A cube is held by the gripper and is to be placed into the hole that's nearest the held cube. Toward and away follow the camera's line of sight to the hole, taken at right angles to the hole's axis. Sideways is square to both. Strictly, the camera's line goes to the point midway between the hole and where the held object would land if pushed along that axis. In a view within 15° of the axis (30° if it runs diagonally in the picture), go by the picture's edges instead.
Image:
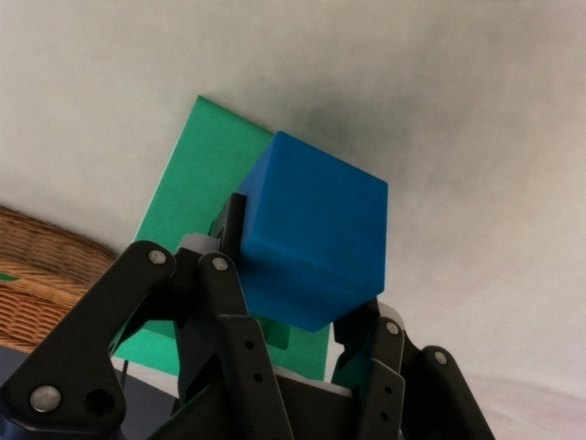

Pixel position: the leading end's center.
[270, 263]
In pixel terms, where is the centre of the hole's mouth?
[248, 282]
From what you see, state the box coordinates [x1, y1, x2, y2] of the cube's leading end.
[202, 196, 326, 334]
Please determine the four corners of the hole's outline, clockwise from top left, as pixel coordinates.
[213, 219], [303, 258], [286, 351], [182, 312]
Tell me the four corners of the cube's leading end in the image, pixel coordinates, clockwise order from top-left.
[230, 196], [326, 237], [314, 334], [202, 295]
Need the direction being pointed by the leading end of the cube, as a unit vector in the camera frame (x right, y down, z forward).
[-0.46, 0.47, 0.76]
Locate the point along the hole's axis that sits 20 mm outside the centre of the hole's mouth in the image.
[266, 266]
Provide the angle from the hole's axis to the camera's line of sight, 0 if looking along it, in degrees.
33°
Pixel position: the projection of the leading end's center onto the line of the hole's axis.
[278, 255]
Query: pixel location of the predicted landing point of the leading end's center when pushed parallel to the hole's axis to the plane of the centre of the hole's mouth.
[241, 290]
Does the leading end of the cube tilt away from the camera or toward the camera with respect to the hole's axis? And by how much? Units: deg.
Away, 1°
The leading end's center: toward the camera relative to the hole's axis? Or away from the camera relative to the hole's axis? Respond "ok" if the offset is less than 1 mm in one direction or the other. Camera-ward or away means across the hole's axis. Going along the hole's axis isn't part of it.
Toward
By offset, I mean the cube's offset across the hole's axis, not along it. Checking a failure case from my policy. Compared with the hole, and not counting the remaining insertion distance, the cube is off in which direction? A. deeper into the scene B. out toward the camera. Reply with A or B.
B
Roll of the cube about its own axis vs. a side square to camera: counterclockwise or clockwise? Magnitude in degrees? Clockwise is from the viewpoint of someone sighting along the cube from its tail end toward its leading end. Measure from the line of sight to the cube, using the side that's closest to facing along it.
Counterclockwise, 30°
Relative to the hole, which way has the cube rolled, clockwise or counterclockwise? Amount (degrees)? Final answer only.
Counterclockwise, 1°
